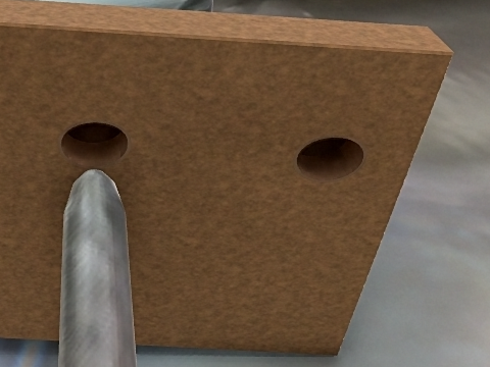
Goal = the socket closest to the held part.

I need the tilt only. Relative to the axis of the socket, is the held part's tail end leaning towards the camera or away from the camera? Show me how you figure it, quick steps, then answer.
Leading end at [93, 175]
50 mm back along its center line: [98, 346]
If it were straight, that would be at [97, 323]
The difference has a component of 24.9 px away from the camera
At about 3.63 px/mm, that's 24.9 / 3.63 = 6.9 mm
Its tail end leans asin(6.9 / 50) = 8° that way, so its leading end points towards the camera
Answer: away
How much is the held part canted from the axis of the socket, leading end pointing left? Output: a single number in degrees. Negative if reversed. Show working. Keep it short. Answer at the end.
Leading end at [93, 175]
50 mm back along its center line: [98, 346]
If it were straight, that would be at [97, 323]
The difference has a component of 0.1 px right
At about 5.15 px/mm, that's 0.1 / 5.15 = 0.0 mm
Its tail end leans asin(0.0 / 50) = 0° that way
Answer: 0
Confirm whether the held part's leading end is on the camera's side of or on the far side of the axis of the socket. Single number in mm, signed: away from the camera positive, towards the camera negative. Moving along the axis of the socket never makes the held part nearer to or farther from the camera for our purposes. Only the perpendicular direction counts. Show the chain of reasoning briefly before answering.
Leading end at [93, 175], socket at [94, 144]
Gap along the axis ≈ 13.6 mm
Pushed straight in, it lands at [93, 146]
Its miss has a component of 1.7 px away from the camera
Scale that way ≈ 3.19 px/mm
Offset = 1.7 / 3.19 = 0.5 mm
Answer: 0.5
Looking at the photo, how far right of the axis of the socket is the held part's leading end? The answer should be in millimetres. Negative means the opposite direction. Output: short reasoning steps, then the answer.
Leading end at [93, 175], socket at [94, 144]
Gap along the axis ≈ 13.6 mm
Pushed straight in, it lands at [93, 146]
Its miss has a component of 1.3 px left
Scale that way ≈ 3.77 px/mm
Offset = 1.3 / 3.77 = 0.3 mm
Answer: -0.3
